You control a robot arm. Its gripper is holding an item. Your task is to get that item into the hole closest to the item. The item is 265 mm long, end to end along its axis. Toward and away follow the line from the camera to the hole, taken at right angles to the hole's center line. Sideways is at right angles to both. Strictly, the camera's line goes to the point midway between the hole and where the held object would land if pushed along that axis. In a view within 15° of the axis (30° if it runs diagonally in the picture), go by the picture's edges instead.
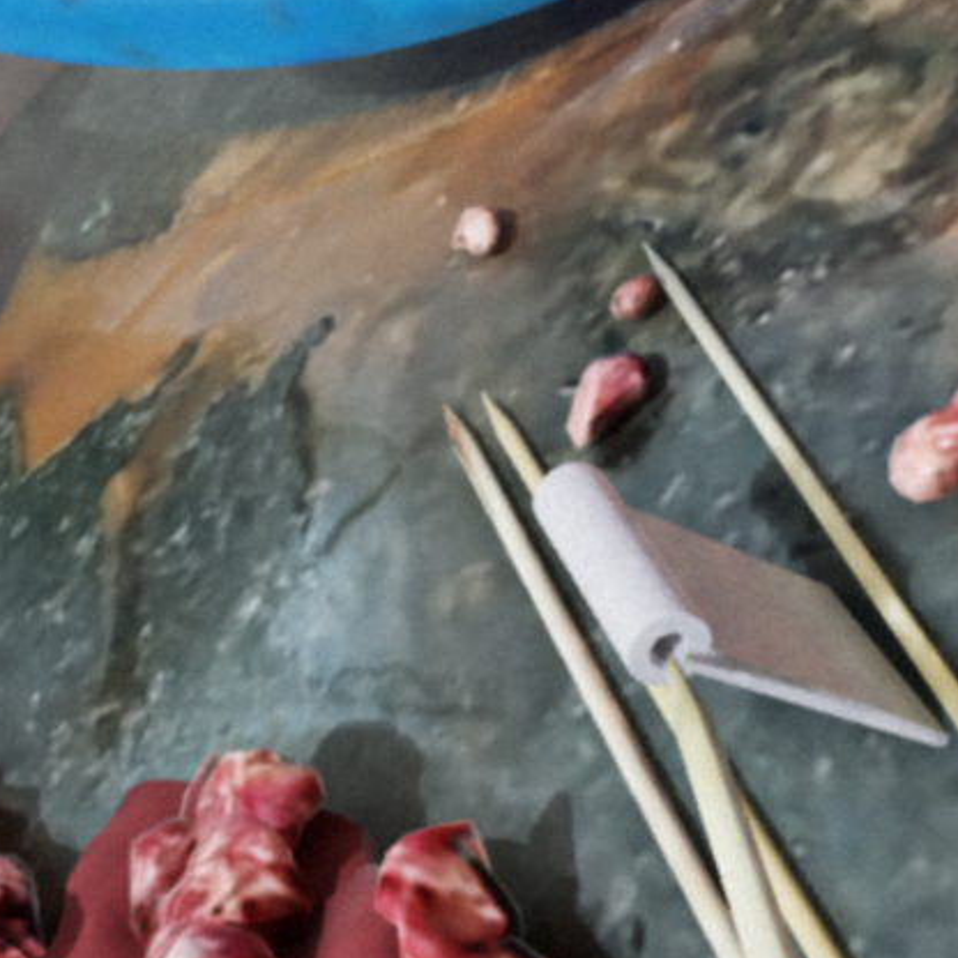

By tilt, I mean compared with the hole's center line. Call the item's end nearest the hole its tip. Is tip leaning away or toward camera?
away

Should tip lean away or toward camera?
toward

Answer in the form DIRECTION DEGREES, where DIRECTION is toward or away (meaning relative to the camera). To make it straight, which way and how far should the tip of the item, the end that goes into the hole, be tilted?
toward 14

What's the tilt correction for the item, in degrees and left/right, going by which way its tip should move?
7° left
